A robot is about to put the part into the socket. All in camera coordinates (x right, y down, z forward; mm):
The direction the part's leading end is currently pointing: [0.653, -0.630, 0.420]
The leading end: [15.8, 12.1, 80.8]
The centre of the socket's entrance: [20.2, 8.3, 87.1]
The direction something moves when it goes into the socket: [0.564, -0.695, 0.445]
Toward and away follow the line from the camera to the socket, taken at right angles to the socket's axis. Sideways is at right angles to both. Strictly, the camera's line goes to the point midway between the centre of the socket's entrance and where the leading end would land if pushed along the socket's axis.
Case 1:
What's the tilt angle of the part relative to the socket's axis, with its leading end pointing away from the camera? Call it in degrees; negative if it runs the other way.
0
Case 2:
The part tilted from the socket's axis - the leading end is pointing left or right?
Right
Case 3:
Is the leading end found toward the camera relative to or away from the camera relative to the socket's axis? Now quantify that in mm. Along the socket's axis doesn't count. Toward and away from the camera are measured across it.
3.2 mm toward
